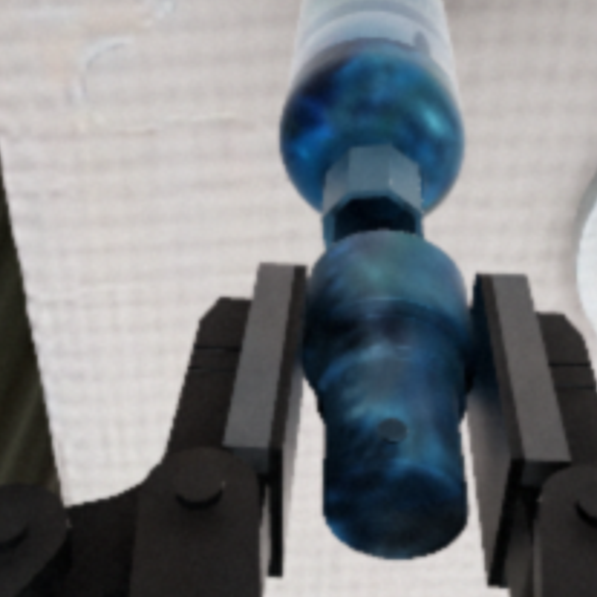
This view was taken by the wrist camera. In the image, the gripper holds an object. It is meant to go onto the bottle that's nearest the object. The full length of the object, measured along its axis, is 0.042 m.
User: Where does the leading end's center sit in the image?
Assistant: (386, 292)
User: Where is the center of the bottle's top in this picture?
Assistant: (373, 234)
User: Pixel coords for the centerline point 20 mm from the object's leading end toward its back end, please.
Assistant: (386, 383)
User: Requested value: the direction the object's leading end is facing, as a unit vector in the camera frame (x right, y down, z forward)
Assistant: [0.03, -0.54, 0.84]
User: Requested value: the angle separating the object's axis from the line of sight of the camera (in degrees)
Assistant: 38
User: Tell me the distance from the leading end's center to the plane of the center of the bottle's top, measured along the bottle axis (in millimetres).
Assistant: 23.9
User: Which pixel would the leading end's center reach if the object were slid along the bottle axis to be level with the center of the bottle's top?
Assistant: (385, 209)
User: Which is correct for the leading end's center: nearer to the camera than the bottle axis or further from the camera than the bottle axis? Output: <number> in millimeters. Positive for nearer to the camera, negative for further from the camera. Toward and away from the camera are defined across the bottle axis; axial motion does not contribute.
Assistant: 5.2
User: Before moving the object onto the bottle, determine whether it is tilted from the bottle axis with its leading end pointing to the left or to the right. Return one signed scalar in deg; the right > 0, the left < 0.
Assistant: 1
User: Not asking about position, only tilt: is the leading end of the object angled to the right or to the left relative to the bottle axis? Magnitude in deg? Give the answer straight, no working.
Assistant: 1° right
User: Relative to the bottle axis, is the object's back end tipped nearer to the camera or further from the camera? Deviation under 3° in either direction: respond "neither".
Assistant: neither
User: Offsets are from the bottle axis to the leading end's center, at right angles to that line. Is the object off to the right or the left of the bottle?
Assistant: It's off to the right.
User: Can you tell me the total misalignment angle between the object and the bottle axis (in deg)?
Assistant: 1
